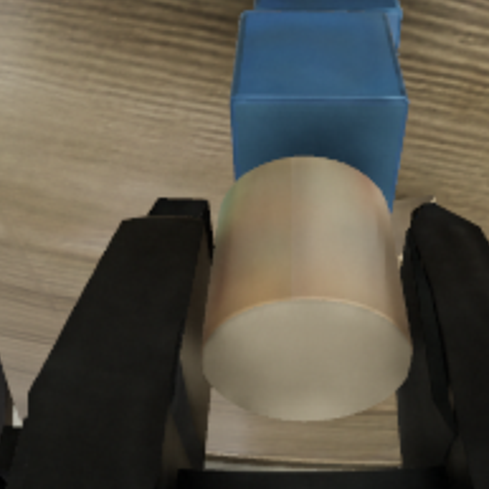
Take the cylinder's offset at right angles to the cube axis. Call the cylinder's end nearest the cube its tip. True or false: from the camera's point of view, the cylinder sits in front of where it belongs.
False
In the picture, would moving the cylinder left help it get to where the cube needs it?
No
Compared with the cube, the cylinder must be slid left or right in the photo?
Right
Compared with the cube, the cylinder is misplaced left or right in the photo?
Left
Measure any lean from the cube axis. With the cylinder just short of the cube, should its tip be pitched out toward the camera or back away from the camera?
Out toward the camera
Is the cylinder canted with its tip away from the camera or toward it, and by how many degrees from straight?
Tip away from the camera, 6°
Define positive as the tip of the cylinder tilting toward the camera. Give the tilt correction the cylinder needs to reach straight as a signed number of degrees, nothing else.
6
